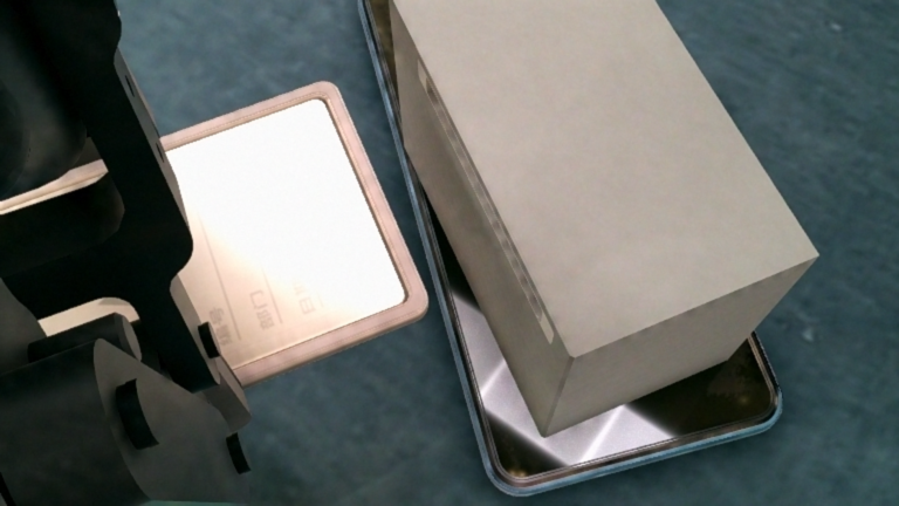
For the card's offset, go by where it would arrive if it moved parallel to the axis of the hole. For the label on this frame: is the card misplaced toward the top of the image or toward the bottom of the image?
Top
